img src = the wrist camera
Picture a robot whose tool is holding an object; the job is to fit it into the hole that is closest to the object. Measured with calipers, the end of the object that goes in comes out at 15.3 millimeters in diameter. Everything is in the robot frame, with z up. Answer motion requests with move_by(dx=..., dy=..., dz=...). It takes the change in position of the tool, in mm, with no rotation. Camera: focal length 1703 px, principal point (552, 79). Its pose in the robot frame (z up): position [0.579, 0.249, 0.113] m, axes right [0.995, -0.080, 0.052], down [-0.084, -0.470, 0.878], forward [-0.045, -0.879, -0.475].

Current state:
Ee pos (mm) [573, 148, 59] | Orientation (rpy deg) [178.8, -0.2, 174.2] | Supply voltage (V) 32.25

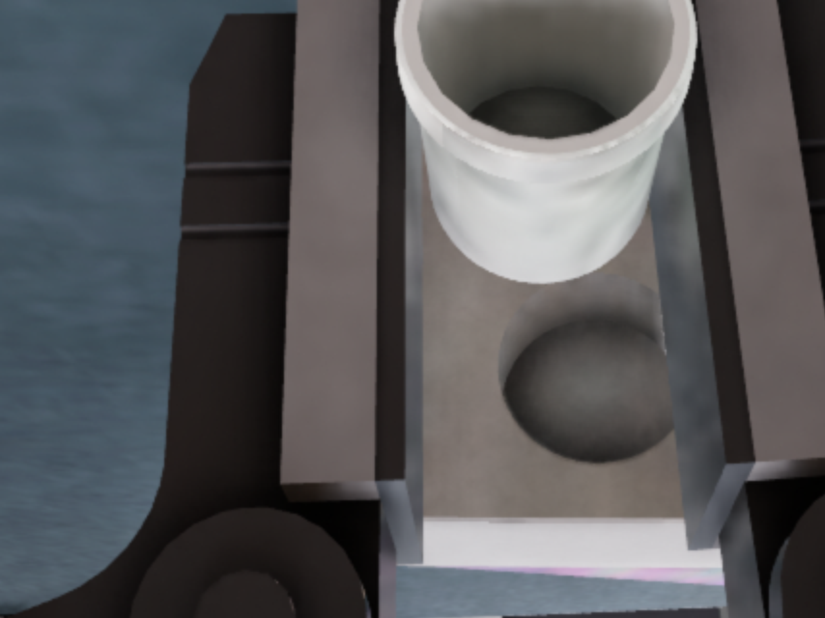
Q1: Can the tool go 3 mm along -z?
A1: move_by(dx=0, dy=0, dz=-3)

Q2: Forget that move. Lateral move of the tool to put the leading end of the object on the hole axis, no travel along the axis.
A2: move_by(dx=5, dy=0, dz=-5)
